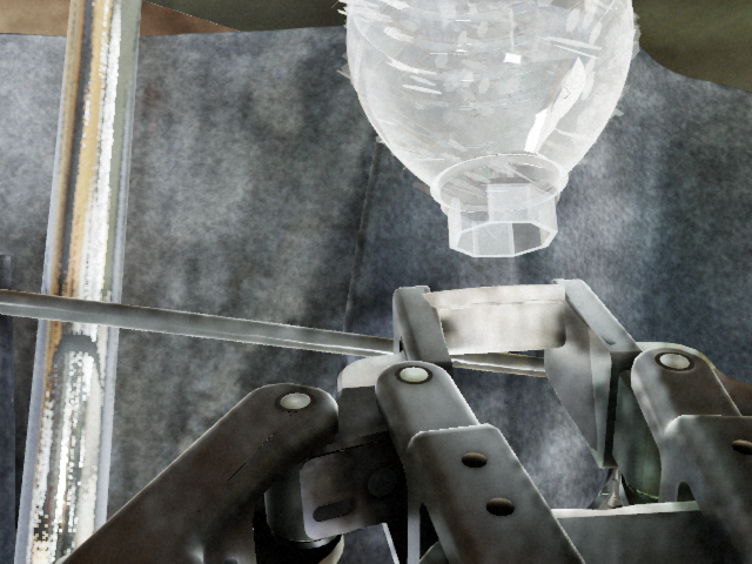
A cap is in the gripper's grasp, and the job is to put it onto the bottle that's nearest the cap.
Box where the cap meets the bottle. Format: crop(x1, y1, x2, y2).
crop(360, 130, 630, 400)
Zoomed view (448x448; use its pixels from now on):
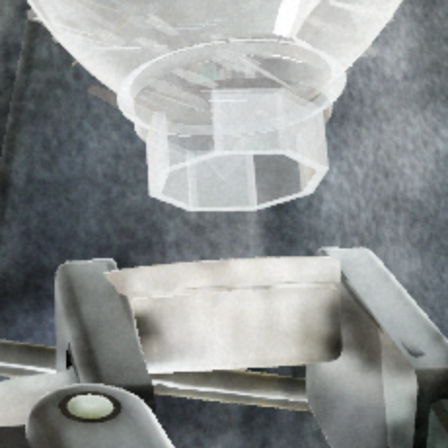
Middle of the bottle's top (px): [237, 182]
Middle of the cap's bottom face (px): [218, 267]
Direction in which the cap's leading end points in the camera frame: [-0.06, -1.00, 0.08]
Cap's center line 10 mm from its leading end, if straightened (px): [224, 348]
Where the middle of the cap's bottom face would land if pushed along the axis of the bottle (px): [210, 160]
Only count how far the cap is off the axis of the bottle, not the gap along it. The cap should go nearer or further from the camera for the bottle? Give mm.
Further, 8 mm.
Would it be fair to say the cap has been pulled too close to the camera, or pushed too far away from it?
pulled
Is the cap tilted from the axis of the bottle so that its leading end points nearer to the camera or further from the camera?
Nearer
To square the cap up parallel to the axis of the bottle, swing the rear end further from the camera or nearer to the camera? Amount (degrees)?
Nearer, 14°
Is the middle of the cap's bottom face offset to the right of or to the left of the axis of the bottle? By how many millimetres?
Left, 3 mm
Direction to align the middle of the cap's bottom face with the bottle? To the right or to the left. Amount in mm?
Right, 3 mm
